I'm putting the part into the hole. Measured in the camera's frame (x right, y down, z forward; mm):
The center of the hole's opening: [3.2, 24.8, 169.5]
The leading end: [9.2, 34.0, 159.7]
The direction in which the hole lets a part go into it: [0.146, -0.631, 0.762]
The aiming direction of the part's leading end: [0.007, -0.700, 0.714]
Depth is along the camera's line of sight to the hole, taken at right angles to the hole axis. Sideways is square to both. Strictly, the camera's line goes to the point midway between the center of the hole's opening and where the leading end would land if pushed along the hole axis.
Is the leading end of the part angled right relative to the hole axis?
no

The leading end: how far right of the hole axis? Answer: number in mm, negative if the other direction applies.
8.0

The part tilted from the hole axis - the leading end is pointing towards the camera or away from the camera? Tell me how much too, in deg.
4.3° towards
